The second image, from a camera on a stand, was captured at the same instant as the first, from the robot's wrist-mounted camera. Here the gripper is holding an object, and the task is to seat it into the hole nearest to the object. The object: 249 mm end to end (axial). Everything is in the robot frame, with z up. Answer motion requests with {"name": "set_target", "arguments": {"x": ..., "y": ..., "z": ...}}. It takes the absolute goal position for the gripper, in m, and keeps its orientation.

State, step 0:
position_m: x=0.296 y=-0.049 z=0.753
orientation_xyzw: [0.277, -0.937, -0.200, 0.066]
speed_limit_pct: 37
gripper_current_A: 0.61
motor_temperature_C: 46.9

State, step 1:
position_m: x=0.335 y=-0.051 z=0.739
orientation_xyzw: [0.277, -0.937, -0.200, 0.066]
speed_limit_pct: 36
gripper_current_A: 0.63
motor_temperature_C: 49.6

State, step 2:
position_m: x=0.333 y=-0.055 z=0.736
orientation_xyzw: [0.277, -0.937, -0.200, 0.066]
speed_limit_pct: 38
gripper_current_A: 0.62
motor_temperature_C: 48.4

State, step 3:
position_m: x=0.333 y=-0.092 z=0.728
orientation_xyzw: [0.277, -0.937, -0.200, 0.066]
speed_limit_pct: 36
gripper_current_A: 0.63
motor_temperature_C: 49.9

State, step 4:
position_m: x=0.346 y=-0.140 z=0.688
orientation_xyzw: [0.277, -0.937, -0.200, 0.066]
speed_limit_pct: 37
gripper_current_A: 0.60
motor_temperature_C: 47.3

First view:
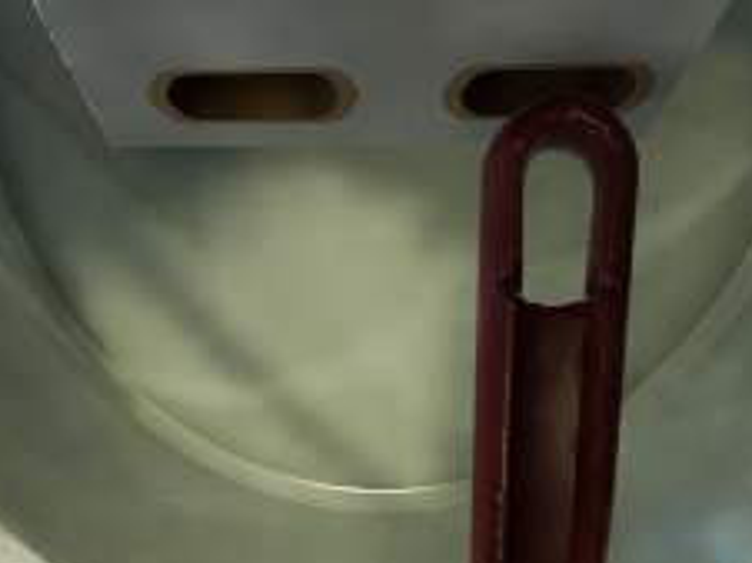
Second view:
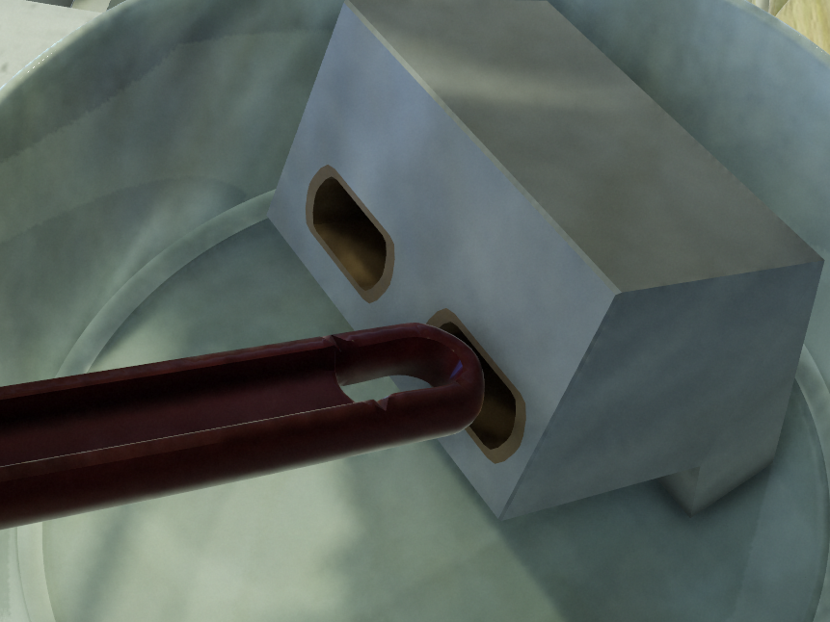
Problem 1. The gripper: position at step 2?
x=0.333 y=-0.055 z=0.736
